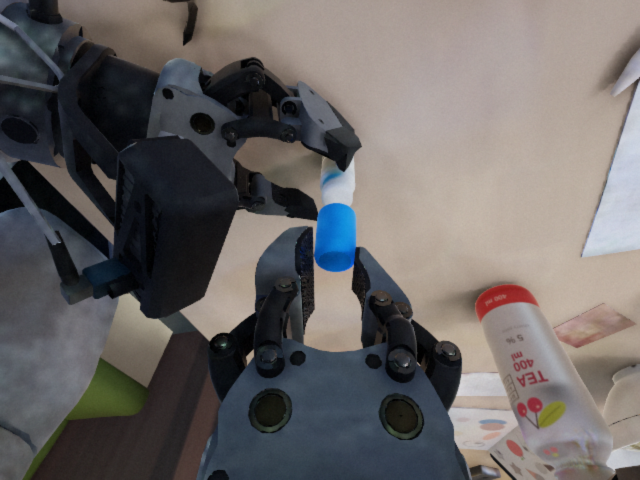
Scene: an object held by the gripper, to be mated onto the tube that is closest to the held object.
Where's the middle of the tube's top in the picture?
(337, 199)

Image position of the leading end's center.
(336, 217)

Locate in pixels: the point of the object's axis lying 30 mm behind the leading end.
(335, 253)

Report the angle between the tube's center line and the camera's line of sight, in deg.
34°

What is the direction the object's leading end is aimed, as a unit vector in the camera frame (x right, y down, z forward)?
[0.06, -0.74, 0.67]

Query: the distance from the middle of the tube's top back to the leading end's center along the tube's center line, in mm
21 mm

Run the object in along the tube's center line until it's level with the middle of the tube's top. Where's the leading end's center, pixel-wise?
(337, 199)

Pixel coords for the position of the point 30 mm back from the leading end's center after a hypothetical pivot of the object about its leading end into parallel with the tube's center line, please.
(335, 249)

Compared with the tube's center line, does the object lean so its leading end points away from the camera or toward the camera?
Toward

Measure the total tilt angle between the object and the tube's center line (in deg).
6°
